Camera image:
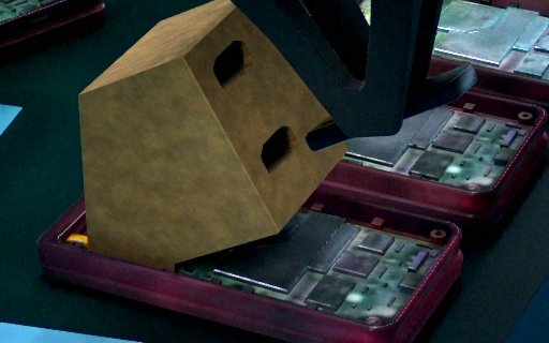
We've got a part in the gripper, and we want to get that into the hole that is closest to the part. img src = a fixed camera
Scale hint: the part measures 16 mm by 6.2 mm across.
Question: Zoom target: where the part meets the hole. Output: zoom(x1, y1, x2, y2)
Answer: zoom(219, 0, 549, 330)
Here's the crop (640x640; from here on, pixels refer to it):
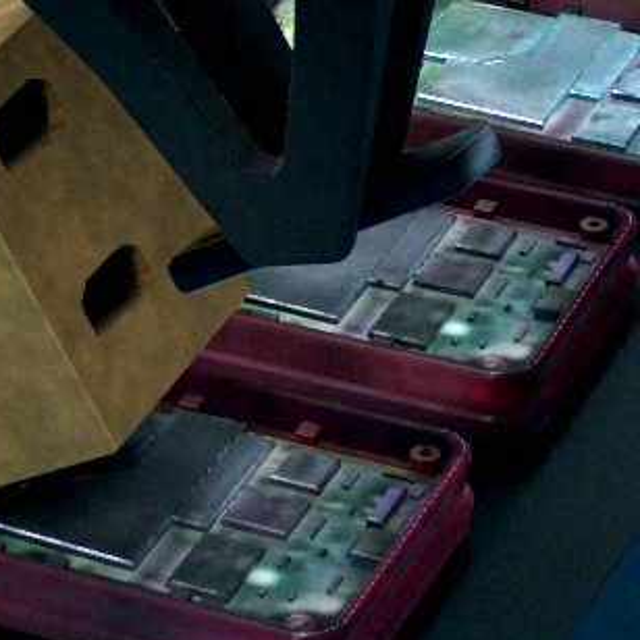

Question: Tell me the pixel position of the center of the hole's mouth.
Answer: (117, 289)

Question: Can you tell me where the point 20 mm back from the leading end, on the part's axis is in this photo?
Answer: (313, 217)

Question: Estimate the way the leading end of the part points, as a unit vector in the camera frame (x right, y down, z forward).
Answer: [-0.80, 0.29, 0.52]

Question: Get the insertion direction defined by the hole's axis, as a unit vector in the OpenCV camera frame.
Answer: [-0.78, 0.25, 0.58]

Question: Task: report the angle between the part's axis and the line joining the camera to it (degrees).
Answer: 59.8

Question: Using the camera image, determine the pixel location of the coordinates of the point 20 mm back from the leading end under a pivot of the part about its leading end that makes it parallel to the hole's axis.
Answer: (311, 224)

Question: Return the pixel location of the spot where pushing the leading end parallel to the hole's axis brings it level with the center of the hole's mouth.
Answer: (115, 287)

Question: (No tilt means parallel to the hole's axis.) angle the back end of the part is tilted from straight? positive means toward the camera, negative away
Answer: -3.5°

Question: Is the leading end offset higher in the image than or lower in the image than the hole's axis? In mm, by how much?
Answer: 0.3 mm higher

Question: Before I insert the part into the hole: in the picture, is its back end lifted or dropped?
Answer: Lifted

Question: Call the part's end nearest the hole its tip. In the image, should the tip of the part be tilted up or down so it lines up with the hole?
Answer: up

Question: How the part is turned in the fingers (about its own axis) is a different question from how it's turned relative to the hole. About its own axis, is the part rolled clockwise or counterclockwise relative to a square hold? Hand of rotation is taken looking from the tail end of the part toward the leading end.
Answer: Clockwise

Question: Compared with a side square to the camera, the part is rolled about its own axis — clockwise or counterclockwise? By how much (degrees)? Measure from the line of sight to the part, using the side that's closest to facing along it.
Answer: 10.1° counterclockwise

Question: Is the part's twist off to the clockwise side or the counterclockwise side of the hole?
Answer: clockwise
